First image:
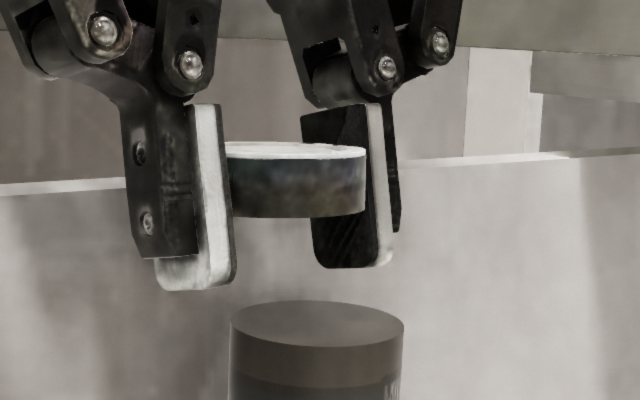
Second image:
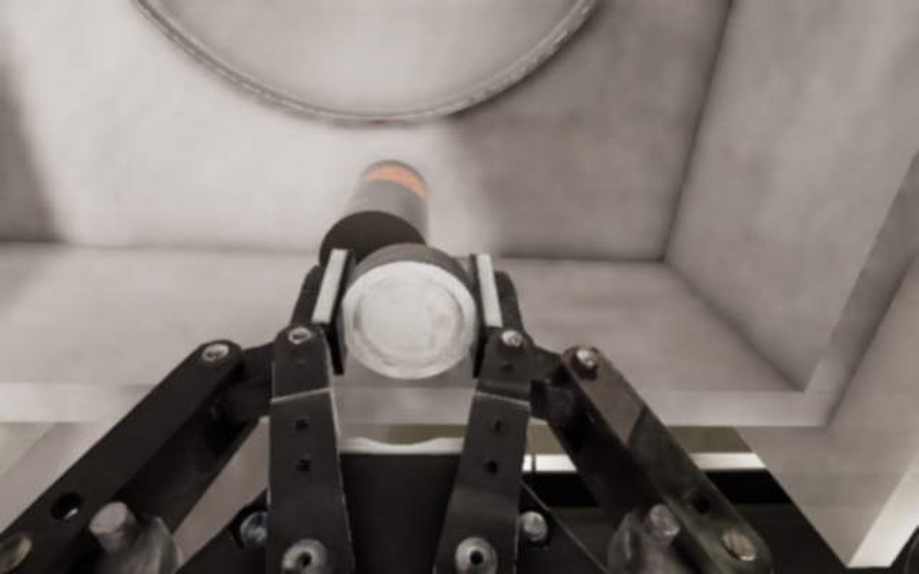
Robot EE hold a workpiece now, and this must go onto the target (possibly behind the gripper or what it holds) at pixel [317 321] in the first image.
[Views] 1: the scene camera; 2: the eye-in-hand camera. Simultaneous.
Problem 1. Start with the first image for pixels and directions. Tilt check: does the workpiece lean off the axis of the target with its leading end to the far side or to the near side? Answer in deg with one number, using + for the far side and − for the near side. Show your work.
If it were straight, the workpiece would be seen about 81° from end-on
It's seen about 83° from end-on
Its rear end leans 83 - 81 = 2° to the far side, so its leading end points to the near side
=> -2
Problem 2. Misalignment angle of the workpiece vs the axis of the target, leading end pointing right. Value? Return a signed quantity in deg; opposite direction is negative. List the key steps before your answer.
Leading end at (273, 206)
10 mm back along its center line: (273, 160)
If it were straight, that would be at (274, 161)
The difference has a component of 1.1 px left
At about 4.59 px/mm, that's 1.1 / 4.59 = 0.2 mm
Its rear end leans asin(0.2 / 10) = 1° that way, so its leading end points right
=> 1
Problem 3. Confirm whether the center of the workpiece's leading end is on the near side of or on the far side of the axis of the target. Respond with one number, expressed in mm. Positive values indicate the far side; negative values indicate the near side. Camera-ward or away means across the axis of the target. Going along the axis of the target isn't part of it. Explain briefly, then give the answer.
The first image: leading end at (273, 206), target at (317, 321)
The second image: leading end at (410, 302), target at (375, 264)
Let g be the gap along the axis, d the offset away from the first image's camera, and s the offset to the right in the first image
s ≈ -11.0 mm
In the first image it looks 24.6 mm out along the axis: 0.97 g + 0.26 d + 0.01 s = 24.6
In the second image it looks 8.9 mm out along the axis: 0.41 g + 0.82 d - 0.39 s = 8.9
Solving: g = 27.7 mm, d = -8.2 mm
=> -8.2
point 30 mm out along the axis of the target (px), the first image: (323, 193)
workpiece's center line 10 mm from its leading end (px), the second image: (409, 319)
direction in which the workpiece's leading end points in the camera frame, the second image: [-0.05, -0.48, 0.87]
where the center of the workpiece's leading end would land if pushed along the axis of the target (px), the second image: (413, 266)
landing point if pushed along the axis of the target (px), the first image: (268, 329)
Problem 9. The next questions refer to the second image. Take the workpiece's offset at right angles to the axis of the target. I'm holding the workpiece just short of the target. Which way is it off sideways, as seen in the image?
Right.
